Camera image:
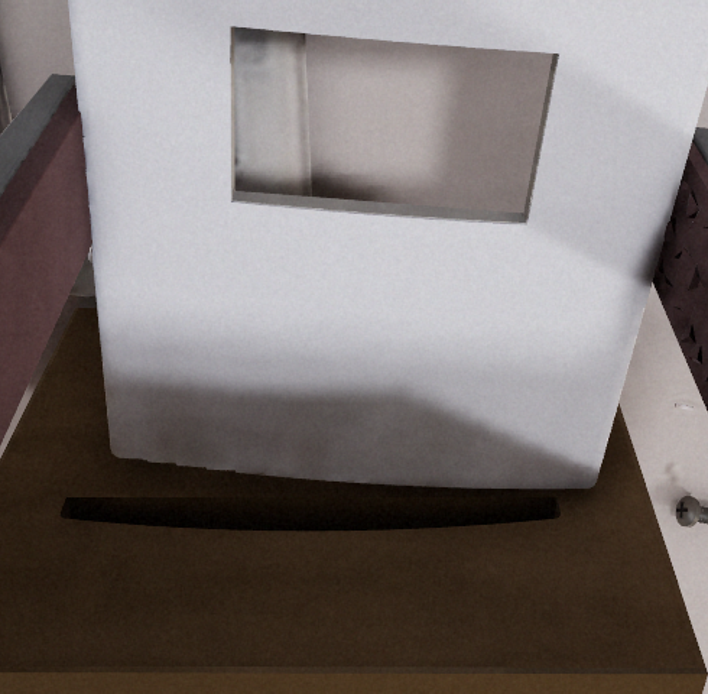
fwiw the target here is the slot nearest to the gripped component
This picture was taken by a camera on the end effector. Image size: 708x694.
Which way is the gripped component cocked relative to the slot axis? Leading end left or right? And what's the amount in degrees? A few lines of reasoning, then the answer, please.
Leading end at (355, 472)
50 mm back along its center line: (380, 194)
If it were straight, that would be at (348, 194)
The difference has a component of 32.8 px right
At about 7.37 px/mm, that's 32.8 / 7.37 = 4.5 mm
Its back end leans asin(4.5 / 50) = 5° that way, so its leading end points left
=> 5 deg left
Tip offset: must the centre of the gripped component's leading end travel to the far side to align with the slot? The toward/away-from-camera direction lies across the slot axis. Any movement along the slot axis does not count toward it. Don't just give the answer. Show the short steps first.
Leading end at (355, 472), slot at (309, 513)
Gap along the axis ≈ 3.6 mm
Pushed straight in, it lands at (355, 488)
Its miss has a component of 23.0 px to the far side
Scale that way ≈ 4.24 px/mm
Offset = 23.0 / 4.24 = 5.4 mm
=> No
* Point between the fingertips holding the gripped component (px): (379, 170)
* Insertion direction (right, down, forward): [0.01, 0.82, 0.57]
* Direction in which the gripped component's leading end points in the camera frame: [-0.08, 0.83, 0.56]
